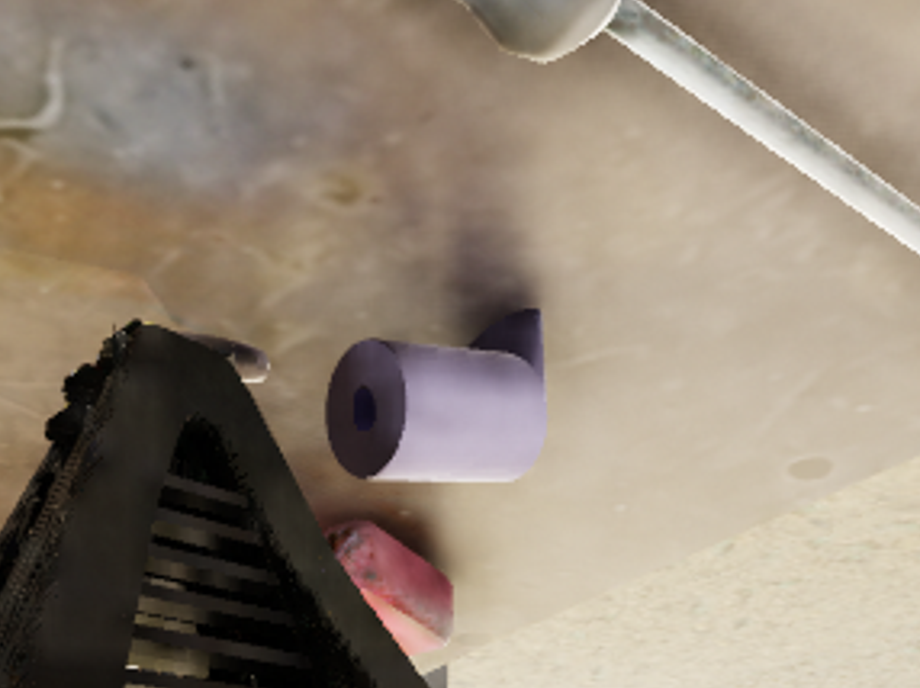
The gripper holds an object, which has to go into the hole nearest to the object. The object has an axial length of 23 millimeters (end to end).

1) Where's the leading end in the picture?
[264, 364]
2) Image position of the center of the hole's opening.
[364, 407]
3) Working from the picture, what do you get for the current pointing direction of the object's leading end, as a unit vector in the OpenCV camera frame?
[0.71, 0.16, 0.69]
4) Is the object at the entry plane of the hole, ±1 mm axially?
no
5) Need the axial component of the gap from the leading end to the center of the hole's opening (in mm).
17.9
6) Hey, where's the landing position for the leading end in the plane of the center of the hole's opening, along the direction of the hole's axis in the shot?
[361, 373]
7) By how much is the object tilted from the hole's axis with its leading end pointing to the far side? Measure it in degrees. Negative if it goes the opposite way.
8
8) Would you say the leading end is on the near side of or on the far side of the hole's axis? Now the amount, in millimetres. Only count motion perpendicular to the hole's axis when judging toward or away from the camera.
1.5 mm to the far side
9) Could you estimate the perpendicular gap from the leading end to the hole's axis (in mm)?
5.6
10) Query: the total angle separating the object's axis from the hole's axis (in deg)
8
